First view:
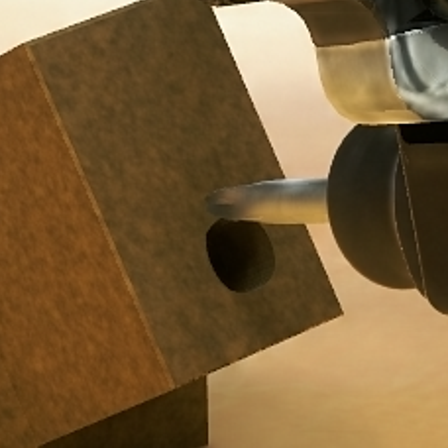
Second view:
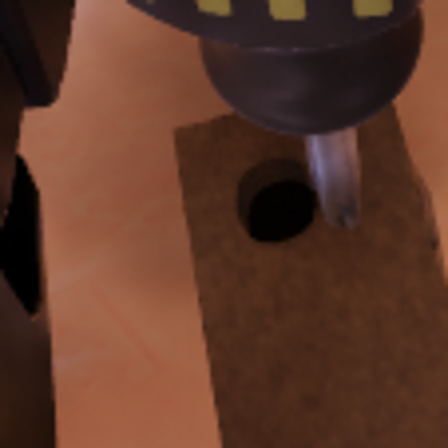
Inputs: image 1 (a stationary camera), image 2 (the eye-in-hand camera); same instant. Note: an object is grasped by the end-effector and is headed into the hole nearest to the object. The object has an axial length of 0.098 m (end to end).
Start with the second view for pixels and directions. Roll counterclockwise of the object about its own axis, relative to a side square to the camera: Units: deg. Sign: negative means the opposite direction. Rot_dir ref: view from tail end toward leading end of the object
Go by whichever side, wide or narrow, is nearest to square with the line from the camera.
-7
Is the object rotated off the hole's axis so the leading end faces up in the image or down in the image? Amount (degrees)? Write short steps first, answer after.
Leading end at [346, 221]
30 mm back along its center line: [324, 92]
If it were straight, that would be at [329, 156]
The difference has a component of 67.2 px up in the image
At about 9.13 px/mm, that's 67.2 / 9.13 = 7.4 mm
Its tail end leans asin(7.4 / 30) = 14° that way, so its leading end points down in the image
=> down, 14°
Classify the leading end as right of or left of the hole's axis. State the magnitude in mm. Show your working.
Leading end at [346, 221], hole at [276, 199]
Gap along the axis ≈ 10.4 mm
Pushed straight in, it lands at [350, 238]
Its miss has a component of 74.5 px right
Scale that way ≈ 7.01 px/mm
Offset = 74.5 / 7.01 = 10.6 mm
=> right, 10.6 mm
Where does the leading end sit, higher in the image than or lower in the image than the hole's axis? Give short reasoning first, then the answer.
Leading end at [346, 221], hole at [276, 199]
Gap along the axis ≈ 10.4 mm
Pushed straight in, it lands at [350, 238]
Its miss has a component of 40.6 px down in the image
Scale that way ≈ 7.48 px/mm
Offset = 40.6 / 7.48 = 5.4 mm
=> lower
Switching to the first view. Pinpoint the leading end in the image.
[211, 203]
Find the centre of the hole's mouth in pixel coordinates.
[240, 252]
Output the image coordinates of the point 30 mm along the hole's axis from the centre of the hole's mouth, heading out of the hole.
[359, 198]
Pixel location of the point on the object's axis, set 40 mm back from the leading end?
[390, 198]
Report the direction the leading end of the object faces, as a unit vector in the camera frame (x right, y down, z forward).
[-0.63, 0.04, 0.78]
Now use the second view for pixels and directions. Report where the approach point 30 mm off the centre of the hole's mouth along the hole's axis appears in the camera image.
[247, 136]
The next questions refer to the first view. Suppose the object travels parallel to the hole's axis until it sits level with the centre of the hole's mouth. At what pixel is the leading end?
[172, 222]
